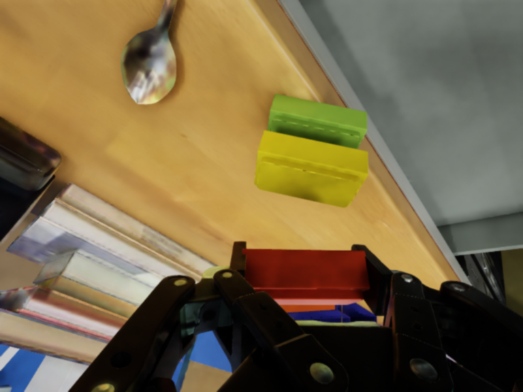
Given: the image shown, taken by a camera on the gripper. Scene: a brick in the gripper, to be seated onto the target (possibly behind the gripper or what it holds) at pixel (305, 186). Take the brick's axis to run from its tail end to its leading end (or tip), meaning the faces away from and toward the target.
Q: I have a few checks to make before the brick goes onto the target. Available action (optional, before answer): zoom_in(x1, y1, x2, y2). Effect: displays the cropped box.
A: zoom_in(170, 110, 430, 370)
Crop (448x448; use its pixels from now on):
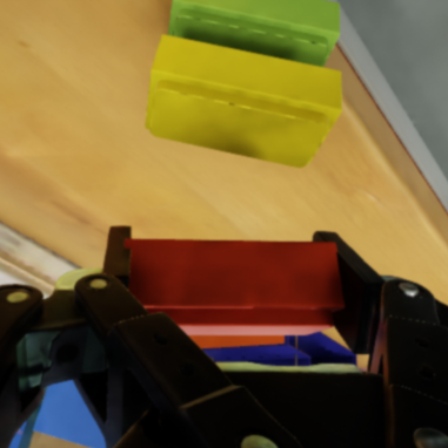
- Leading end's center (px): [222, 253]
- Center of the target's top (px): [233, 131]
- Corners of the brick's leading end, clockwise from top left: [124, 238], [336, 241], [301, 265], [123, 263]
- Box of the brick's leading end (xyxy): [123, 238, 336, 265]
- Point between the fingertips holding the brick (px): [216, 248]
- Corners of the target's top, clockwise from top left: [154, 87], [332, 125], [304, 170], [148, 136]
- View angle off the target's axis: 50.8 degrees
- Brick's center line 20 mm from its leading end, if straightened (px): [213, 313]
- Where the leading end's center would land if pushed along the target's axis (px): [235, 158]
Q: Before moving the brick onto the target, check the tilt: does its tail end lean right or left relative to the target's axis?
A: Right
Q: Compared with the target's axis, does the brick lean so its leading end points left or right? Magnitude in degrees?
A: Left, 11.3 degrees
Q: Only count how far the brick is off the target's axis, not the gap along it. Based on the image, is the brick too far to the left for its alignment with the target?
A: No
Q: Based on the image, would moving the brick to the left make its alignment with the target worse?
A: No
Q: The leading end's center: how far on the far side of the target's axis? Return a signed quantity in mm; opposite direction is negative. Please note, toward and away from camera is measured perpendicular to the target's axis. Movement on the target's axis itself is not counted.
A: 16
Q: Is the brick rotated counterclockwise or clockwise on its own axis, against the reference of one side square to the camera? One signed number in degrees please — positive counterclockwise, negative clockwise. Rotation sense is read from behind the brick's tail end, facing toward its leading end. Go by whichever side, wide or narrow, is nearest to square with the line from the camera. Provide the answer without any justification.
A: -12.0
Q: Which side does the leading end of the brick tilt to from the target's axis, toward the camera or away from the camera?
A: Toward
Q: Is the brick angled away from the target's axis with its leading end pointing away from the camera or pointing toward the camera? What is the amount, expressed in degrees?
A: Toward, 10.7 degrees
